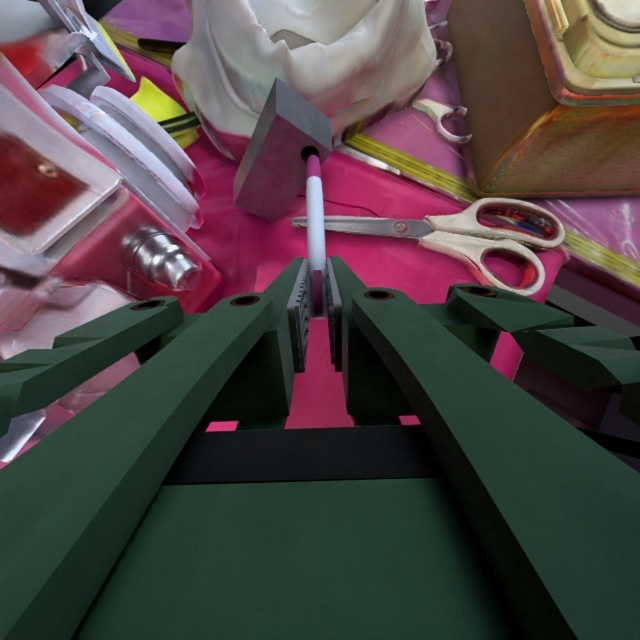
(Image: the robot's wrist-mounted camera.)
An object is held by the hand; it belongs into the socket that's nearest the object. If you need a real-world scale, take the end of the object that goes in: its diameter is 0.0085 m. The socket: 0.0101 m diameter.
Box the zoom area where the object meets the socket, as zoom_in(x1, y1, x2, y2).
zoom_in(270, 110, 370, 210)
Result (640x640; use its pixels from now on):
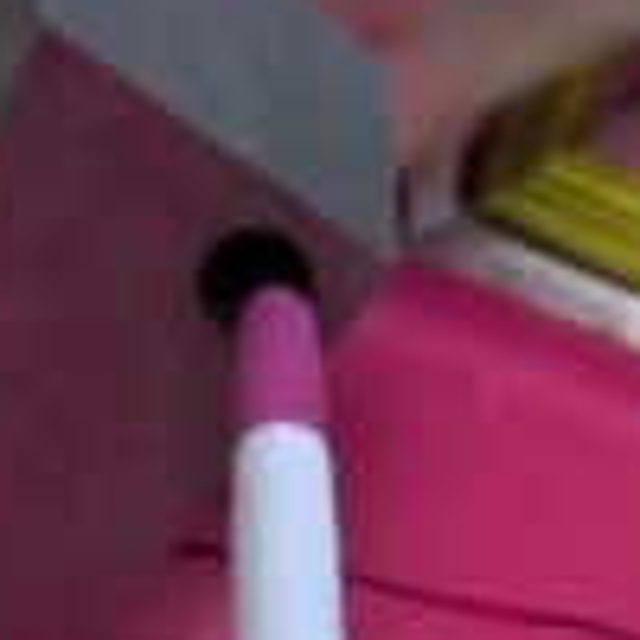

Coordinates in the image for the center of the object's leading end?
[275, 306]

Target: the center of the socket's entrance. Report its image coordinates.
[255, 285]

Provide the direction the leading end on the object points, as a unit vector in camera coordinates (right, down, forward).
[-0.04, -0.98, 0.21]

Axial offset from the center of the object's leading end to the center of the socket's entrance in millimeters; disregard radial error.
2.7 mm

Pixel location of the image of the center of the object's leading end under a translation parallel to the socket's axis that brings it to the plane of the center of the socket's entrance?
[274, 282]

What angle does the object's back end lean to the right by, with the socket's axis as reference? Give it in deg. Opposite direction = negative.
0

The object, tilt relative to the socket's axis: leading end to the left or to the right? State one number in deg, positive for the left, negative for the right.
0

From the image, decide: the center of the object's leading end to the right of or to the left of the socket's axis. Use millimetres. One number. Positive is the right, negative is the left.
+1.8
